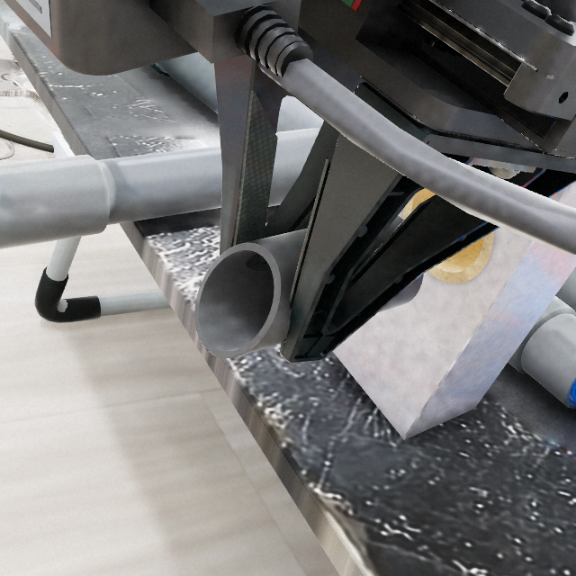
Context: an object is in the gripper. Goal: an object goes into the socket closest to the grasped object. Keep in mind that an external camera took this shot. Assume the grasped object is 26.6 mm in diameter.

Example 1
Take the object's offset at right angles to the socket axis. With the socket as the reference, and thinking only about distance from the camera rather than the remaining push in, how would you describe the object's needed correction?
Further from the camera

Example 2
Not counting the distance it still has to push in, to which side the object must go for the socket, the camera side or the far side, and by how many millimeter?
To the far side, 6.6 mm.

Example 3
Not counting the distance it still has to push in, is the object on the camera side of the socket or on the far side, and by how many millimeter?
On the camera side, 6.6 mm.

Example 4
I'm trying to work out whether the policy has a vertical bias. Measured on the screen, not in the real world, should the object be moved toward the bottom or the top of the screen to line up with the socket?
Top

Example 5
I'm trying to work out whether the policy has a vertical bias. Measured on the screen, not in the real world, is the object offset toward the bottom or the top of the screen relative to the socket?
Bottom
